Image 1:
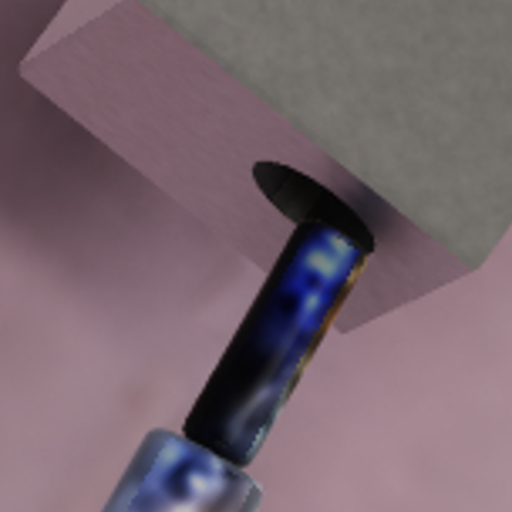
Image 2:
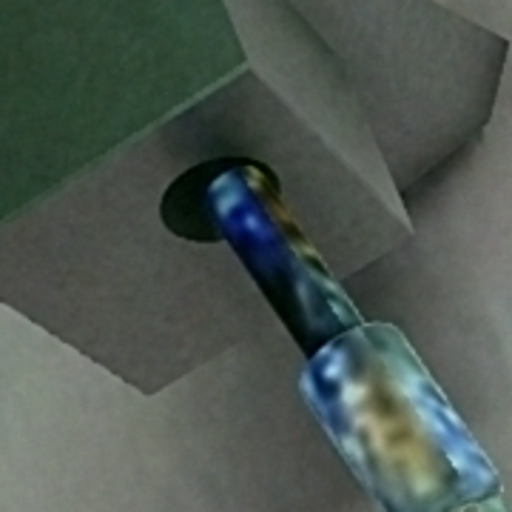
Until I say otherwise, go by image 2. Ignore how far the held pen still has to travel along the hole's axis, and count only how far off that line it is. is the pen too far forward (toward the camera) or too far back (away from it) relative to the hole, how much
too far forward, 3.2 mm
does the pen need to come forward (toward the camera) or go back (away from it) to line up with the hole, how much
back, 3.2 mm
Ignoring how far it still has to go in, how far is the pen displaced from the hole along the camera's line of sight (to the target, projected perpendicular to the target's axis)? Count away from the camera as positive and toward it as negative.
-3.2 mm
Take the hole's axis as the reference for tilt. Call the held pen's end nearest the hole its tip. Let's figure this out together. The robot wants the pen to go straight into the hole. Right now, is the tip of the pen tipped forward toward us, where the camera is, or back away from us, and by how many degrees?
Forward toward us, 9 degrees.
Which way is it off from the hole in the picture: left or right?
Right
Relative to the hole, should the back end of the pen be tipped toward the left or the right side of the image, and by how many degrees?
Toward the left side, 12 degrees
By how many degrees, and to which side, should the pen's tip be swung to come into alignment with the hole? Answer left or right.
12 degrees, right
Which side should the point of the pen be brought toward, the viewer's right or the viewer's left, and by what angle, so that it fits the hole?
The viewer's right, 12°
